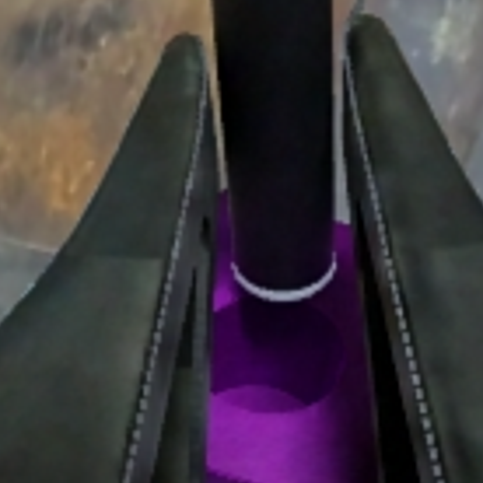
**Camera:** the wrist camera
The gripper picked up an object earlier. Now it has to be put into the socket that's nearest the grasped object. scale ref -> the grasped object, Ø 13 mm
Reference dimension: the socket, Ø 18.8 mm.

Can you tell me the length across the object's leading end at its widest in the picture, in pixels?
95
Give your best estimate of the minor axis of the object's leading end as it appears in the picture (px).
65
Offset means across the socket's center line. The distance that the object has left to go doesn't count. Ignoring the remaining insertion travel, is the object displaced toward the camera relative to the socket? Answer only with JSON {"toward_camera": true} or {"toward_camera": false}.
{"toward_camera": false}
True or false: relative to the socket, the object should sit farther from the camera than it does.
False
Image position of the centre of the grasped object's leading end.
[285, 273]
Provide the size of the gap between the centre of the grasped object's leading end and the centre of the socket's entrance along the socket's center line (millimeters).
4.7
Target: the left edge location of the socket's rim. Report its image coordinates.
[194, 341]
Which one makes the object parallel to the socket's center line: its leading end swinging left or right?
Left
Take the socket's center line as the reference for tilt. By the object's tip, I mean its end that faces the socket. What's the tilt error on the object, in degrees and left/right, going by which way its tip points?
7° right
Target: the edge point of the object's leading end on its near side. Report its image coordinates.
[278, 307]
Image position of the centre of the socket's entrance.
[270, 352]
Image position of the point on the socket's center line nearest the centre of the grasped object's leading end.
[273, 335]
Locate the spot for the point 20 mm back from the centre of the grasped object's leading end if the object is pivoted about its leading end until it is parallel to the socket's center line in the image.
[300, 179]
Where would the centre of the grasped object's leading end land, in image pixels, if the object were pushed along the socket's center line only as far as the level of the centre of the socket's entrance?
[281, 291]
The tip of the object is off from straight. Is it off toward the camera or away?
toward
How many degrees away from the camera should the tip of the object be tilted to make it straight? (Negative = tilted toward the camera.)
5°
